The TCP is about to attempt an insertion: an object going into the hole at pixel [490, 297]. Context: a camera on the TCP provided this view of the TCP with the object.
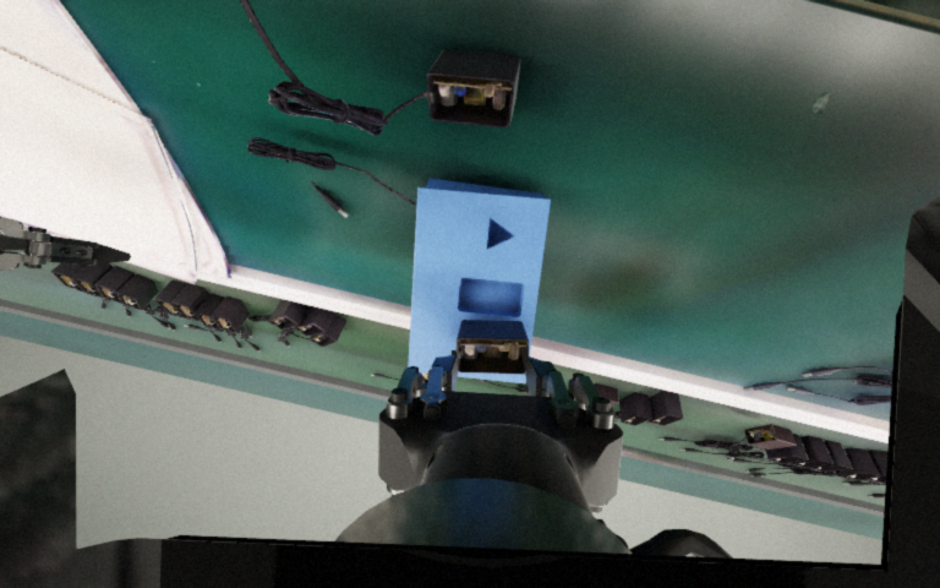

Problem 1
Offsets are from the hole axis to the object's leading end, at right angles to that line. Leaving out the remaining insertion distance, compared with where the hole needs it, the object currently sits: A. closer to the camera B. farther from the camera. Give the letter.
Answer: B
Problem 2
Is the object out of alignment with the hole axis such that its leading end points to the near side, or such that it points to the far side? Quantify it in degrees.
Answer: Near side, 2°
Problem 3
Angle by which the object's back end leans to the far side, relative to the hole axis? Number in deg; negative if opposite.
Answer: 2
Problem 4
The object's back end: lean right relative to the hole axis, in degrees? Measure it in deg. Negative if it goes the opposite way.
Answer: -1
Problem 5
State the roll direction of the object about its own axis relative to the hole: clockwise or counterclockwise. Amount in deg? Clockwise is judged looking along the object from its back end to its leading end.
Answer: Counterclockwise, 5°
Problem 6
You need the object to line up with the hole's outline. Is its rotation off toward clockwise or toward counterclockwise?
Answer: It's off toward counterclockwise.
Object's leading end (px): [491, 335]
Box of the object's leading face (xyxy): [460, 319, 523, 351]
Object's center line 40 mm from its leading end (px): [492, 356]
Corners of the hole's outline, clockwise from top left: [460, 277], [524, 283], [520, 317], [457, 311]
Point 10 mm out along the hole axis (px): [490, 300]
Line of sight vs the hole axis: 12°
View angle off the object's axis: 21°
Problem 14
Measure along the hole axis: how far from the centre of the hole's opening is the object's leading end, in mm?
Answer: Can't tell exactly when looking along the axis: about 0 to 23 mm. A look from the side would help.
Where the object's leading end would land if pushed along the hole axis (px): [491, 333]
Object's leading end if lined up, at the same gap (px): [490, 298]
